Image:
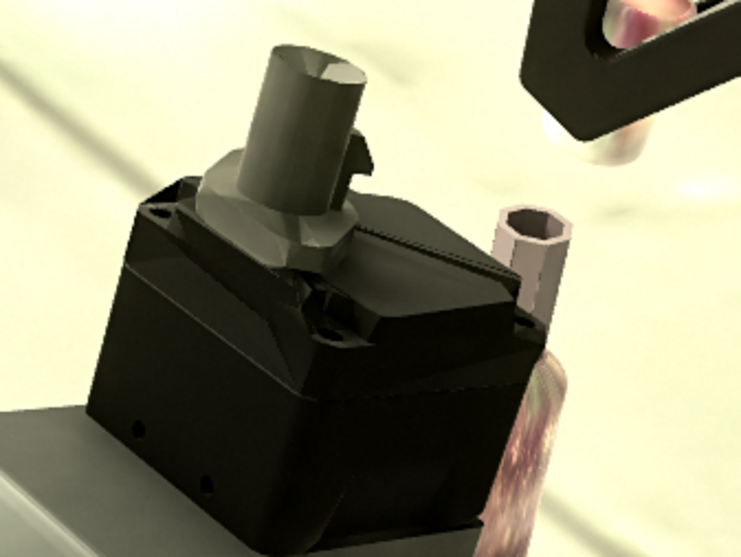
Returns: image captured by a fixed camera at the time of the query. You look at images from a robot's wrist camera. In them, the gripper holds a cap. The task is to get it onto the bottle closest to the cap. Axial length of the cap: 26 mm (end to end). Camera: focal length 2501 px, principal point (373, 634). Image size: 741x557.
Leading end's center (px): (590, 139)
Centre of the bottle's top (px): (535, 224)
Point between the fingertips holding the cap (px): (579, 91)
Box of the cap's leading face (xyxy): [539, 108, 641, 170]
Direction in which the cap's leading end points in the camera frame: [-0.27, 0.71, 0.65]
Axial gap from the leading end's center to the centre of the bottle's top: 16 mm
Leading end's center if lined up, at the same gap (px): (555, 135)
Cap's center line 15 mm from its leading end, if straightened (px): (611, 51)
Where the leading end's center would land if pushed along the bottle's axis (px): (570, 227)

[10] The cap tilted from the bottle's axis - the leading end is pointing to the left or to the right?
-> Left

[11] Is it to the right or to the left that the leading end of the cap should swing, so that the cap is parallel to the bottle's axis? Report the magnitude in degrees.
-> 7° right

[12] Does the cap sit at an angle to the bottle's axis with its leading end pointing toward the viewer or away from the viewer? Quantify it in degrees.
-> 2° away

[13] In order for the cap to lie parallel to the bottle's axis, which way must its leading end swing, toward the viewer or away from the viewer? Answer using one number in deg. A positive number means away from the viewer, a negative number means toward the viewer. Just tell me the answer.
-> -2

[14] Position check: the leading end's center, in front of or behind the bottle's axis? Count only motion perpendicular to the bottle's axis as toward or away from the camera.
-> Behind

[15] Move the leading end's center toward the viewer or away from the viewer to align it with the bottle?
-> Toward
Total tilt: 8°
